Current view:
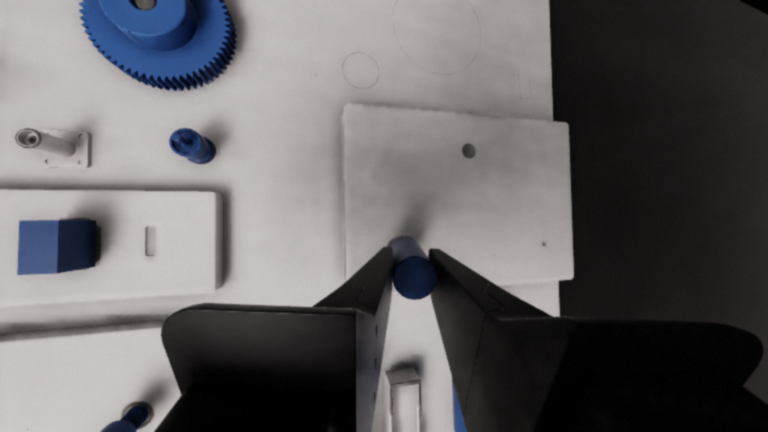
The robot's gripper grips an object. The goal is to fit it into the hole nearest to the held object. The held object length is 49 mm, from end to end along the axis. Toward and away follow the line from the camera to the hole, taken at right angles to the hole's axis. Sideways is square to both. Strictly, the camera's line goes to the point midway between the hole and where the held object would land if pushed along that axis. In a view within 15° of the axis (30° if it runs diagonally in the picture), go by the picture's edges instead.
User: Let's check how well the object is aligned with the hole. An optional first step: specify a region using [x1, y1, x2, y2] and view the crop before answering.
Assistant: [360, 180, 490, 310]
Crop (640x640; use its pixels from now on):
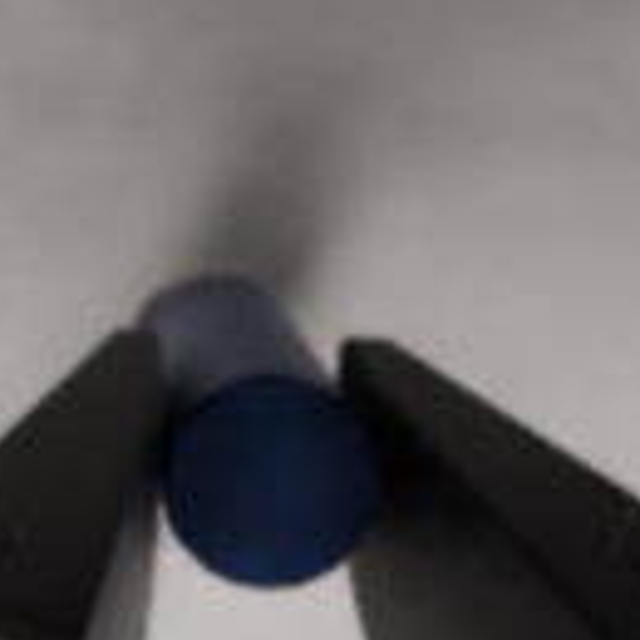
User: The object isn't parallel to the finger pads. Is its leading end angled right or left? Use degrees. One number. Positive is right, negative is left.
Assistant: 0
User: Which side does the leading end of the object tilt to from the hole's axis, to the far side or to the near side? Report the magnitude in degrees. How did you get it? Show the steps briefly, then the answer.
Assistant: Leading end at [222, 344]
30 mm back along its center line: [249, 414]
If it were straight, that would be at [323, 379]
The difference has a component of 55.3 px to the near side
At about 10.73 px/mm, that's 55.3 / 10.73 = 5.2 mm
Its tail end leans asin(5.2 / 30) = 10° that way, so its leading end points to the far side
So: far side, 10°
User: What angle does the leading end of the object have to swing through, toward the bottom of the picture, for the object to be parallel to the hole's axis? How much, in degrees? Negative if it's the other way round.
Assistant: 10
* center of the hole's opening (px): [202, 348]
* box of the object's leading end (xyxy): [151, 274, 293, 414]
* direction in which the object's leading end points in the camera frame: [0.01, -0.07, 1.00]
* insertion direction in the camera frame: [-0.22, 0.03, 0.98]
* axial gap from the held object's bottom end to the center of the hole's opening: 2.6 mm
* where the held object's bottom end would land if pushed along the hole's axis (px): [215, 341]
